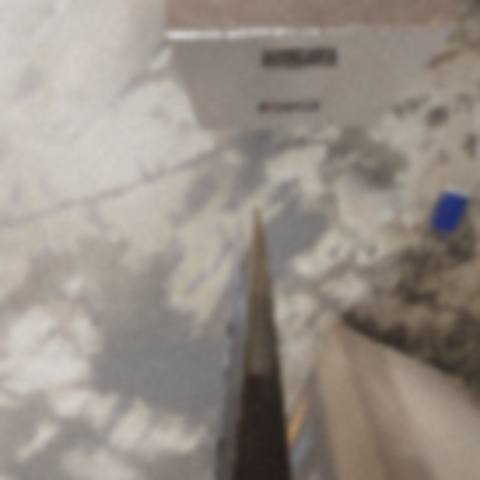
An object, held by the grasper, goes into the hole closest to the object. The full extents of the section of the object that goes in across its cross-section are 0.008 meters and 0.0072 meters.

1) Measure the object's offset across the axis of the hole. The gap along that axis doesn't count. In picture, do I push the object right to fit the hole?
Yes

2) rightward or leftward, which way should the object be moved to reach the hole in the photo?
rightward

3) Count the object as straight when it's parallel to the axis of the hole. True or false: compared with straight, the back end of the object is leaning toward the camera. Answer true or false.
true

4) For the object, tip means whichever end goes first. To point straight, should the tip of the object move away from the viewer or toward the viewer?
toward

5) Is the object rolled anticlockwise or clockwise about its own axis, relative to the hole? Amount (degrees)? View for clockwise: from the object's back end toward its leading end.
16° clockwise

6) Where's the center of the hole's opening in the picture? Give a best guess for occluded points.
[301, 58]

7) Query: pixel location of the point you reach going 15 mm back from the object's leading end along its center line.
[250, 348]

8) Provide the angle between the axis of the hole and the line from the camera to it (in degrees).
77

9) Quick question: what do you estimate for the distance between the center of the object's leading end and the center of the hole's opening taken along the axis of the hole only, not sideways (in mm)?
17.8

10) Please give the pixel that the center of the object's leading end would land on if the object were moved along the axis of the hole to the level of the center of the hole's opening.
[243, 60]

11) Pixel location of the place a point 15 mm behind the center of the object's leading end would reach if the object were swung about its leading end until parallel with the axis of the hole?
[250, 347]

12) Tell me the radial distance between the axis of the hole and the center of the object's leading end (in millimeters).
6.7
